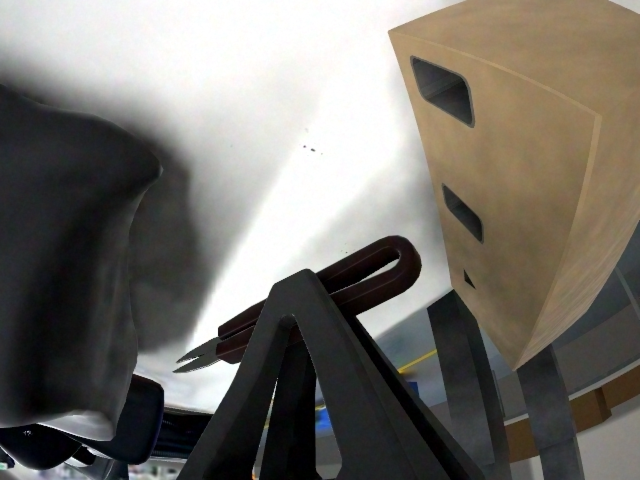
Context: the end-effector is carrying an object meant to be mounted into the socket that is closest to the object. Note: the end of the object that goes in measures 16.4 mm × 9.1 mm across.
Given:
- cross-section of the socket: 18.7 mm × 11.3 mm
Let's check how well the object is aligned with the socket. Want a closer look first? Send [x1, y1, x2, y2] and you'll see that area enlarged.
[320, 60, 600, 340]
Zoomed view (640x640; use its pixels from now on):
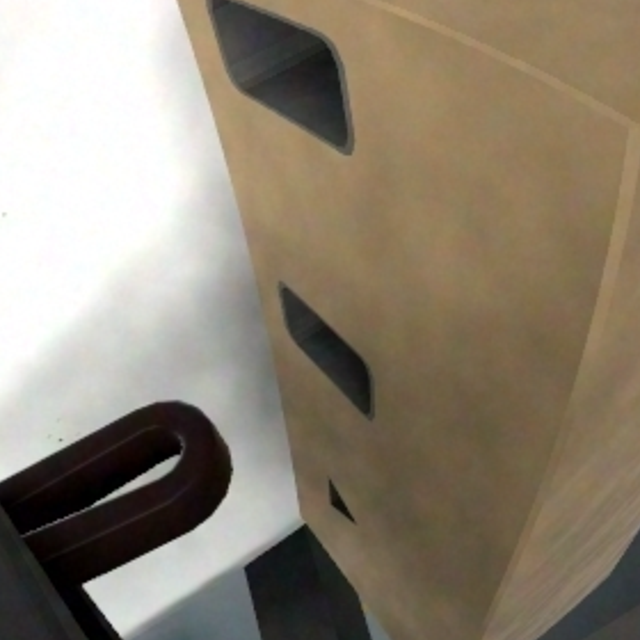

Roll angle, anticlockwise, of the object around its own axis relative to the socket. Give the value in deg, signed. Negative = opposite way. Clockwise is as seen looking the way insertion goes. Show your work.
Across its leading end, its midline runs from [210, 411] to [233, 462]
Matched to the socket, that would run from [209, 409] to [234, 465]
So it's rolled about 7° anticlockwise
Answer: 7

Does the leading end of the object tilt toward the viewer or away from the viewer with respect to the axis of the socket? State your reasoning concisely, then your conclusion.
If it were straight, the object would be seen about 80° from end-on
It's seen about 94° from end-on
Its back end leans 94 - 80 = 14° away from the viewer, so its leading end points toward the viewer
Answer: Toward

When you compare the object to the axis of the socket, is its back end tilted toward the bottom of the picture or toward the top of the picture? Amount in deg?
Up, 3°

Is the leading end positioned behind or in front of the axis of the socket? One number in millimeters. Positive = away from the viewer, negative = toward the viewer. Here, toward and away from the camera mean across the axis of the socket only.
-4.1

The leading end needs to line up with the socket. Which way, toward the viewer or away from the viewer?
Away
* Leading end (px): [221, 436]
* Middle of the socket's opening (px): [325, 349]
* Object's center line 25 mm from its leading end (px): [46, 527]
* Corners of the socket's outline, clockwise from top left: [279, 280], [369, 366], [370, 421], [289, 336]
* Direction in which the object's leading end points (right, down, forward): [0.82, -0.47, -0.32]
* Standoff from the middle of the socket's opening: 18.6 mm
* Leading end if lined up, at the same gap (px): [208, 424]
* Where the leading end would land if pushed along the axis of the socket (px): [343, 358]
